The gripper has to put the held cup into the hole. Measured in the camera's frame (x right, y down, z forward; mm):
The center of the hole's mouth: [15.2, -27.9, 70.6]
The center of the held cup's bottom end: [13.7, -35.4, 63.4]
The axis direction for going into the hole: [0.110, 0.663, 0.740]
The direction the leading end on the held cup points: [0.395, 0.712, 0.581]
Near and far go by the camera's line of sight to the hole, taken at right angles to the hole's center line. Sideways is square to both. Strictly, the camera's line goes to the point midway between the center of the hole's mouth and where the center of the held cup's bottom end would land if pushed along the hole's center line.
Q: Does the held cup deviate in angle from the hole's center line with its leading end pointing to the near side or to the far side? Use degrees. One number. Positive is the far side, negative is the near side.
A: -6
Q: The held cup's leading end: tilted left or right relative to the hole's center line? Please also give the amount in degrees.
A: 18° right
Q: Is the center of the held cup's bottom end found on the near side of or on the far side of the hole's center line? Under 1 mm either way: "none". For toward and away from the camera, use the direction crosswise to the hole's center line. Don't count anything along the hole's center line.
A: none
